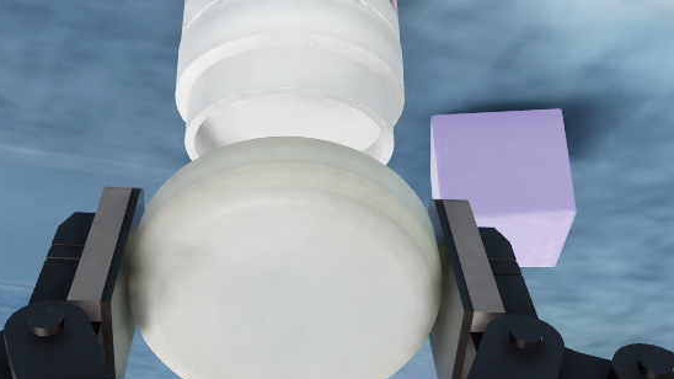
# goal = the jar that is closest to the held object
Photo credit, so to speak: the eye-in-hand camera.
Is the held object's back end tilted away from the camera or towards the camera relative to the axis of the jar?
Towards
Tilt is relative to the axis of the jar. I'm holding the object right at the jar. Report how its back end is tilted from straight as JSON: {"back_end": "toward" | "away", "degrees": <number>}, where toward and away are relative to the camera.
{"back_end": "toward", "degrees": 26}
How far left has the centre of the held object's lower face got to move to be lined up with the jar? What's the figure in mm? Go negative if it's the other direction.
-0.4
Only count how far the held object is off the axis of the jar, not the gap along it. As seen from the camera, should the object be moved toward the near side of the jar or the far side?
far
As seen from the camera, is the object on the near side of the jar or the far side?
near
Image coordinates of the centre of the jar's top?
(289, 148)
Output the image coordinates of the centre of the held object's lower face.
(286, 261)
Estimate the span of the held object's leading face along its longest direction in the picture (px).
301 px
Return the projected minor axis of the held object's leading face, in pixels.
230 px
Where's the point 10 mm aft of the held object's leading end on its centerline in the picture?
(286, 297)
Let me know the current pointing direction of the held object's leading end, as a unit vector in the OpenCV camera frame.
[-0.03, -0.61, 0.79]
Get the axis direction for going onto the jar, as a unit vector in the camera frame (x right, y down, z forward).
[-0.01, -0.89, 0.45]
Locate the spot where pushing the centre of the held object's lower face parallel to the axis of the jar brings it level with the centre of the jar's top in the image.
(288, 114)
